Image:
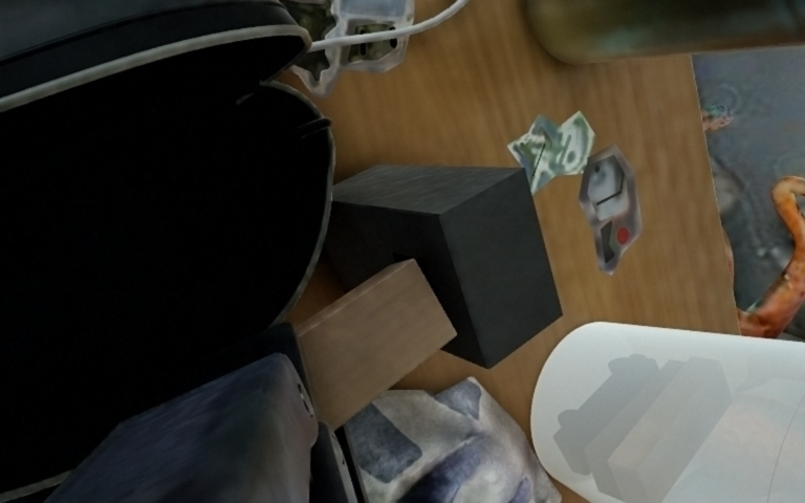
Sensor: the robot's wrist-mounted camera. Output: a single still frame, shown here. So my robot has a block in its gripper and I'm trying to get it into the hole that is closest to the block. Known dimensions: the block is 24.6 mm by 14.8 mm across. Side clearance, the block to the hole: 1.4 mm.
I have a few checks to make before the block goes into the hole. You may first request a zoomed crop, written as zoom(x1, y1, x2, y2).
zoom(270, 160, 580, 470)
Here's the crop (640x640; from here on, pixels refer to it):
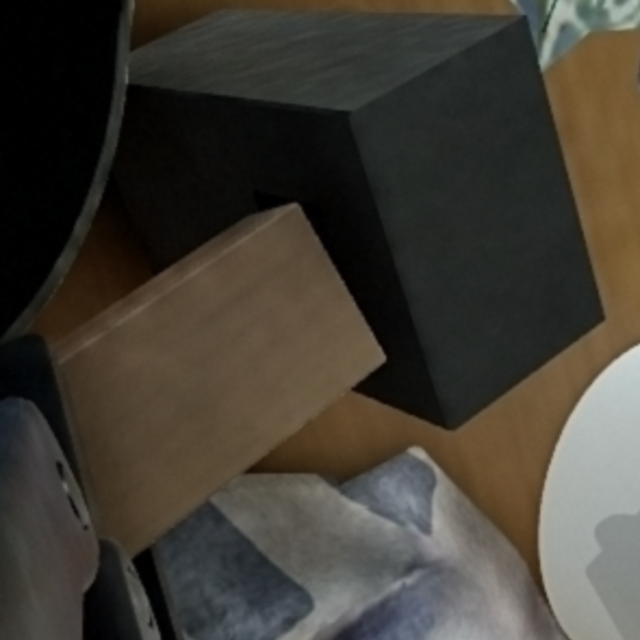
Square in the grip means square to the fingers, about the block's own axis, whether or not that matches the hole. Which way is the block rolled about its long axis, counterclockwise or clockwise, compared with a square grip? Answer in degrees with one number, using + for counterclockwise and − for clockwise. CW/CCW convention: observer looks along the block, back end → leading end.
27
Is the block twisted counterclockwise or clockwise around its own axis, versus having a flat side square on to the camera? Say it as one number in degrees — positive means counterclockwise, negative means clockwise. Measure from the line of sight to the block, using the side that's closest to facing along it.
-13
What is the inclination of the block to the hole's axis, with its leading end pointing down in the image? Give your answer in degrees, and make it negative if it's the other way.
-3
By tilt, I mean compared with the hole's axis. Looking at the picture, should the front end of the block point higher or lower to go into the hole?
lower
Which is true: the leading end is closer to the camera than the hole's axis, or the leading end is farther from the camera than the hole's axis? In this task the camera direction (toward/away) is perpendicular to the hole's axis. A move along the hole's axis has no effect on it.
closer
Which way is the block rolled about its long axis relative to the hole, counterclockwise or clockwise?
counterclockwise
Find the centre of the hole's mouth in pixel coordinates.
(312, 278)
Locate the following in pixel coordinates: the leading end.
(317, 285)
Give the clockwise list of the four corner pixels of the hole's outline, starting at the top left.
(251, 189), (319, 205), (375, 370), (305, 343)
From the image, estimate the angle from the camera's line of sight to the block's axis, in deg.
63
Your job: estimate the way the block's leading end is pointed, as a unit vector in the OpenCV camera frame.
[0.74, -0.48, 0.47]
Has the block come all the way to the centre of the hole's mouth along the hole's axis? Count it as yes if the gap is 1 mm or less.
no
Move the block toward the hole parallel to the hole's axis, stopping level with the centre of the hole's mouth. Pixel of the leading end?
(355, 261)
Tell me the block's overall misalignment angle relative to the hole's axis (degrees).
3
